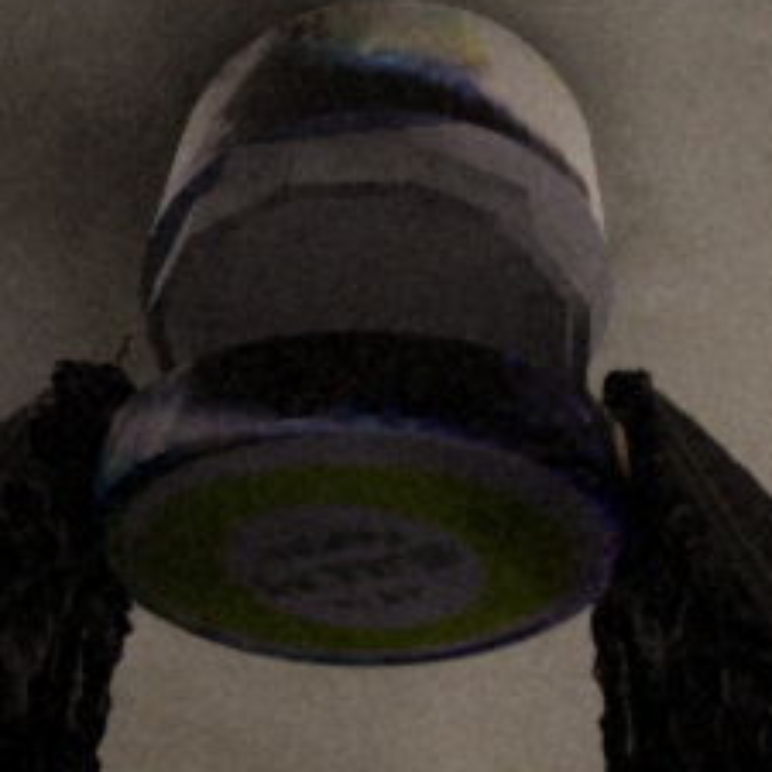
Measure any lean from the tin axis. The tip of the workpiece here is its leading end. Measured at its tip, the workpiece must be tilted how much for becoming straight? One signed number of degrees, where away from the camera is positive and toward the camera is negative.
+9°
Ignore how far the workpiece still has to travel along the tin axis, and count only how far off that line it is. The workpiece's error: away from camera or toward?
Away from the camera.
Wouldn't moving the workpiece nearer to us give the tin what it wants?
Yes
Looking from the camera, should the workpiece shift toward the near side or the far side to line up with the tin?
Near side
